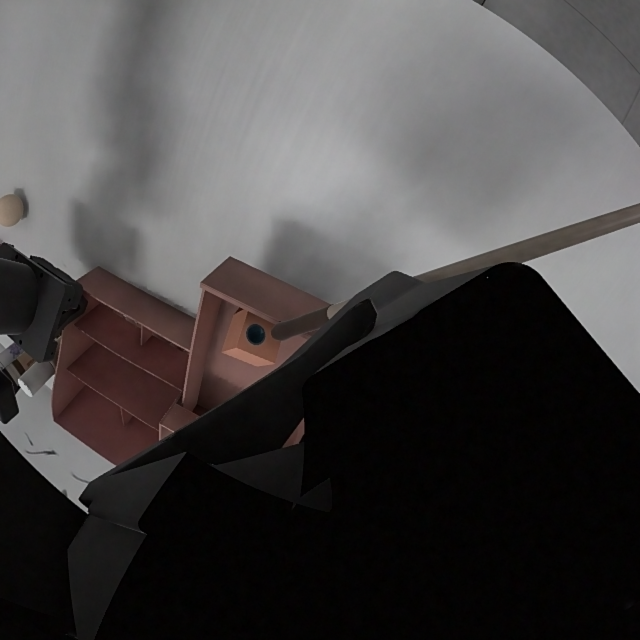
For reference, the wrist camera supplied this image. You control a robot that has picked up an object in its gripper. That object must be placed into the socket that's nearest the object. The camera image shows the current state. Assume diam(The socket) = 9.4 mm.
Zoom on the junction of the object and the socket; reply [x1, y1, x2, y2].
[210, 300, 330, 420]
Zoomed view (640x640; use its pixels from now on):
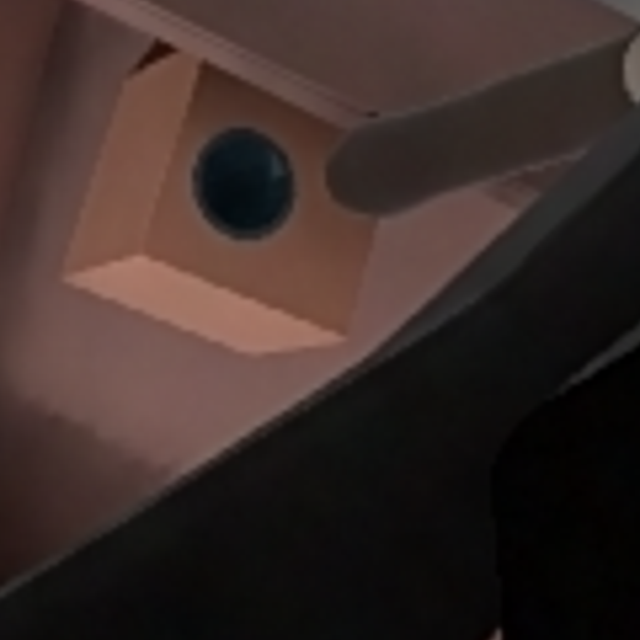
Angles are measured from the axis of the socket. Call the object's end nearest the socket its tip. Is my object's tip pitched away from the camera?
Yes.
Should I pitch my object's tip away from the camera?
No.
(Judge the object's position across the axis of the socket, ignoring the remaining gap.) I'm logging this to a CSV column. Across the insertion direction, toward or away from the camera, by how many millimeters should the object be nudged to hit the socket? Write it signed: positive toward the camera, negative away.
-3
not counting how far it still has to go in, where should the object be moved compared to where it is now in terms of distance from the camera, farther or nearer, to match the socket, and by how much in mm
farther, 3 mm
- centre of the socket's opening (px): [244, 184]
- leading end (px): [360, 175]
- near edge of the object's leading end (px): [323, 188]
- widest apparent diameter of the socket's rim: 96 px
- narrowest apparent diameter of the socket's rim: 84 px
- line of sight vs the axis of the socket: 27 degrees
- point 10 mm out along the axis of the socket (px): [290, 168]
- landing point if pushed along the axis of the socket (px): [229, 216]
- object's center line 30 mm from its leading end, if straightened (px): [569, 111]
